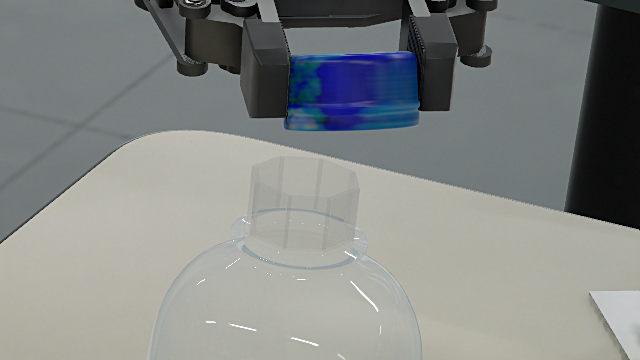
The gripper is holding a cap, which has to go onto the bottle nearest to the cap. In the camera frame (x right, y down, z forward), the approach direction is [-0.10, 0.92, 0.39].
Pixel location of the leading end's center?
(351,127)

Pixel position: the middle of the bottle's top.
(305,177)

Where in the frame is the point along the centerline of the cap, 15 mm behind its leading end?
(349,62)

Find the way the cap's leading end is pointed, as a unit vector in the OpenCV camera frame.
[0.03, 1.00, 0.07]

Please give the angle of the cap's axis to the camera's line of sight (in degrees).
87°

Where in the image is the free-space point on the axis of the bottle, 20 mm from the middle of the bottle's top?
(314,96)

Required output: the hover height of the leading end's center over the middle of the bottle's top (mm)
12 mm

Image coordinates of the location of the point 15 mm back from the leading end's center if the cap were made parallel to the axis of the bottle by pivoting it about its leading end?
(358,66)

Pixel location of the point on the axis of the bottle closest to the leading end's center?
(310,128)

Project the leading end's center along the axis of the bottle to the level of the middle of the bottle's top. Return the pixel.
(346,176)

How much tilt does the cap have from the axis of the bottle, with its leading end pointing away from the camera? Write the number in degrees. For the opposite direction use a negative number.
-19

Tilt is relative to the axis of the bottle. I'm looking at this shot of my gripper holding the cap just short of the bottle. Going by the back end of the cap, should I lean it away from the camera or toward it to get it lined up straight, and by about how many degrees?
Toward the camera, 19°

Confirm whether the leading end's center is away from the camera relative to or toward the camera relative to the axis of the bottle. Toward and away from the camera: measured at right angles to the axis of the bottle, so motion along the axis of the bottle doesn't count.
away

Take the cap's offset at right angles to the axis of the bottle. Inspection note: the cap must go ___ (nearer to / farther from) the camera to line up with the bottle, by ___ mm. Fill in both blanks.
Nearer to, 3 mm

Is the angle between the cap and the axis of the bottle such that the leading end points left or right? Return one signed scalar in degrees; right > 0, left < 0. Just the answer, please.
8

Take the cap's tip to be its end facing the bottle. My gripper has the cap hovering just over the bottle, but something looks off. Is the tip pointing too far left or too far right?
Too far right.

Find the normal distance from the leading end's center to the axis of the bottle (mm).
10 mm
